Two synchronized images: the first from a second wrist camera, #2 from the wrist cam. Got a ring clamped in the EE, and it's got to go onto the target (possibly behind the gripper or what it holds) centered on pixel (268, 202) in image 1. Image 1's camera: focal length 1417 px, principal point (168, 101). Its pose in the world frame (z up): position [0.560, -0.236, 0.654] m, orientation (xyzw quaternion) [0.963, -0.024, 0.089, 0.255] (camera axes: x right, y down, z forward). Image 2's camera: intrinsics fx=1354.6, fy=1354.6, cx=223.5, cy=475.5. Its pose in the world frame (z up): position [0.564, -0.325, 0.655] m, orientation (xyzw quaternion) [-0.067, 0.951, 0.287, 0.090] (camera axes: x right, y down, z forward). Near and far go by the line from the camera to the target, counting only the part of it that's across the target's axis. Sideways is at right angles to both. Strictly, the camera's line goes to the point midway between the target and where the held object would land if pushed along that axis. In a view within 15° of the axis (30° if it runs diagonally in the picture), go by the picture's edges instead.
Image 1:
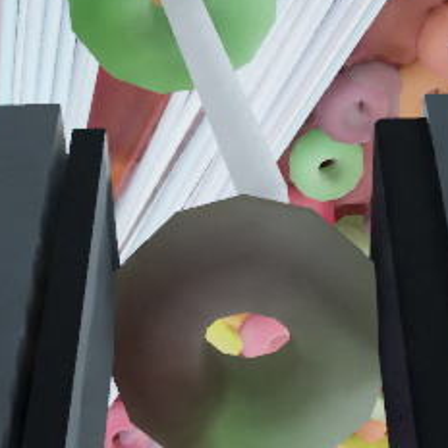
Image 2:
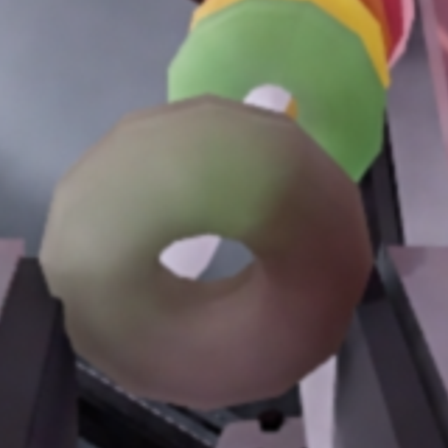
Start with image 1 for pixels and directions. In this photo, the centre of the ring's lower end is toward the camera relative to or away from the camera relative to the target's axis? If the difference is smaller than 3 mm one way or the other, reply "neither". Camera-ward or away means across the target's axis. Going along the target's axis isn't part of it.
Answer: away
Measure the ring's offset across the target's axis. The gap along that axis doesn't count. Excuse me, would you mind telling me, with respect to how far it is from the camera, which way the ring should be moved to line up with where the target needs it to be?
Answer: Nearer the camera
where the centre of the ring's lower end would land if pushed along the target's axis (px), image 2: (223, 193)
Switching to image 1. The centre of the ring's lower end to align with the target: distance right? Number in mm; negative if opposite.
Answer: +3.8
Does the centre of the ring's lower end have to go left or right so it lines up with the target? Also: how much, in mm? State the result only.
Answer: right, 3.8 mm
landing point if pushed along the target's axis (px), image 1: (231, 263)
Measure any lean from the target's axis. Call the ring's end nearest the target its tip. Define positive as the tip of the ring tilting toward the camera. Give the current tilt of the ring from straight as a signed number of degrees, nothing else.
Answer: -12
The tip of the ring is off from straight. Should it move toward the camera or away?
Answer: toward
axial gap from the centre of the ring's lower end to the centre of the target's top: 4.6 mm
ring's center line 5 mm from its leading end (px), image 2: (207, 270)
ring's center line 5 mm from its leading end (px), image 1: (247, 346)
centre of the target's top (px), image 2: (180, 258)
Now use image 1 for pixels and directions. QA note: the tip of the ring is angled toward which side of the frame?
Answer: Right
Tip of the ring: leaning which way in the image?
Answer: Right
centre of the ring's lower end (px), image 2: (206, 222)
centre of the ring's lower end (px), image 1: (247, 304)
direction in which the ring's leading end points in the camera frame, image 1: [0.05, -0.37, 0.93]
